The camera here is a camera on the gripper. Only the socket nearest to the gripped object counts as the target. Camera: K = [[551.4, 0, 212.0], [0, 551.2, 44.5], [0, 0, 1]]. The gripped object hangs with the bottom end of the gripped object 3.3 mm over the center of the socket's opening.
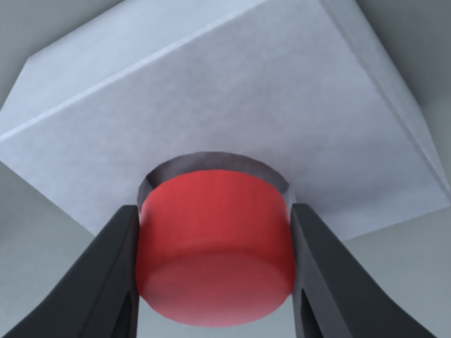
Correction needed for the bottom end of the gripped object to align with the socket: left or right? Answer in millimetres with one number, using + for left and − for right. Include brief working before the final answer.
Leading end at (214, 217), socket at (216, 206)
Gap along the axis ≈ 3.3 mm
Pushed straight in, it lands at (215, 204)
Its miss has a component of 1.0 px left
Scale that way ≈ 4.74 px/mm
Offset = 1.0 / 4.74 = 0.2 mm
=> -0.2
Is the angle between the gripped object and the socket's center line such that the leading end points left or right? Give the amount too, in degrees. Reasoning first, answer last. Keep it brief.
Leading end at (214, 217)
10 mm back along its center line: (215, 262)
If it were straight, that would be at (212, 261)
The difference has a component of 3.2 px right
At about 5.23 px/mm, that's 3.2 / 5.23 = 0.6 mm
Its back end leans asin(0.6 / 10) = 3° that way, so its leading end points left
=> left, 3°
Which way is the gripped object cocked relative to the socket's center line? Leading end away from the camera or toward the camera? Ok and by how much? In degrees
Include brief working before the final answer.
If it were straight, the gripped object would be seen about 54° from end-on
It's seen about 55° from end-on
Its back end leans 55 - 54 = 1° away from the camera, so its leading end points toward the camera
=> toward, 1°
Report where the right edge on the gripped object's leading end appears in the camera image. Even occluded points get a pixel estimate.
(288, 218)
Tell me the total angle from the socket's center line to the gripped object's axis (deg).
4°
